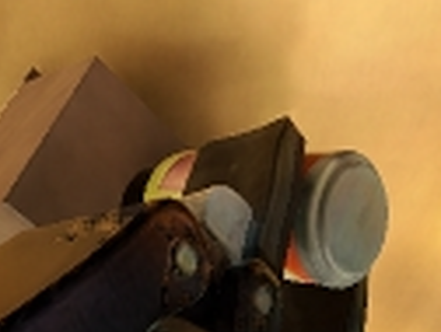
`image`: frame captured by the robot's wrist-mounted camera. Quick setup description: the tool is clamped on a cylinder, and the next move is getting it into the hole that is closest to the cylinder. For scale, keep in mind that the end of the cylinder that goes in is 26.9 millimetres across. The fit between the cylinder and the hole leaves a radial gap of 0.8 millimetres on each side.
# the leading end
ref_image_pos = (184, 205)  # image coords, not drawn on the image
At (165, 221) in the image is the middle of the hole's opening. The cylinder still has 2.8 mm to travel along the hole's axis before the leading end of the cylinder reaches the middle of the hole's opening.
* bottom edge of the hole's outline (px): (170, 278)
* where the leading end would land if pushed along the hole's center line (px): (176, 206)
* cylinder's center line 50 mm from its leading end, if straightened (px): (362, 182)
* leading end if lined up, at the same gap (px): (173, 220)
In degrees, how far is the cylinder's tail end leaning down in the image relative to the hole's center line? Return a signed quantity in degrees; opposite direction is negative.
8.2
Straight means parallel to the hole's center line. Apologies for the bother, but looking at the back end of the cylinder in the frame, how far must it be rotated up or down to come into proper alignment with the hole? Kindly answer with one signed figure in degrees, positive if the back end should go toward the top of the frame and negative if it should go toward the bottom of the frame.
+8.2°
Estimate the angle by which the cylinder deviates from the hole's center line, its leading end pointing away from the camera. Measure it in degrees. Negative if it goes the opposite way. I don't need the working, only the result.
3.6
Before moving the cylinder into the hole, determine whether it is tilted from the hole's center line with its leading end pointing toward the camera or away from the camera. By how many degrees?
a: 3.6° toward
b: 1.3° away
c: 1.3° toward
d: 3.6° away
d
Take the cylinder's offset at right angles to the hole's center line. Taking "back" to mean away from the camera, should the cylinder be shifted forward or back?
forward
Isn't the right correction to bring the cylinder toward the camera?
Yes
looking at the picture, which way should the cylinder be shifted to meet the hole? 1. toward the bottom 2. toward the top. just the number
1
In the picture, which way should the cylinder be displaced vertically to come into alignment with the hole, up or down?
Down
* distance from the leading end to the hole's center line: 6 mm
